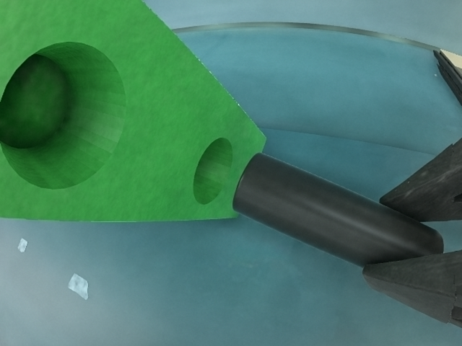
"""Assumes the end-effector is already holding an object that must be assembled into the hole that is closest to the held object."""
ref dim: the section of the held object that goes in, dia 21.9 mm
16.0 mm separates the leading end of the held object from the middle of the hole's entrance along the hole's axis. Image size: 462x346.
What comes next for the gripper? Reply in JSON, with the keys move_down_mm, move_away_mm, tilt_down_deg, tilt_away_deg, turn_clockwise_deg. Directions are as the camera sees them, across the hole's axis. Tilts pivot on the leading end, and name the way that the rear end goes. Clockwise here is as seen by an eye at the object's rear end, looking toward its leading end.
{"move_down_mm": 0.8, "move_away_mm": 6.5, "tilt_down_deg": -3, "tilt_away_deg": -7, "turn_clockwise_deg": 0}
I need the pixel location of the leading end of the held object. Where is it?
(246, 181)
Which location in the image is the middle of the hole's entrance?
(214, 171)
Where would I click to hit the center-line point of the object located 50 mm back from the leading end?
(378, 239)
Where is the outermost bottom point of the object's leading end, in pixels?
(233, 210)
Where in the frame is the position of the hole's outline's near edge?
(197, 165)
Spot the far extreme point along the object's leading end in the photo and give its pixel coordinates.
(252, 183)
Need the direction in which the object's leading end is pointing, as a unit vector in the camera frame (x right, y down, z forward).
[-0.88, -0.38, 0.28]
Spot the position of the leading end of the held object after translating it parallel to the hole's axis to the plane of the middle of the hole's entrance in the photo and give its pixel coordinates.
(207, 167)
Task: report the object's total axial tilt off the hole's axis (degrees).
8°
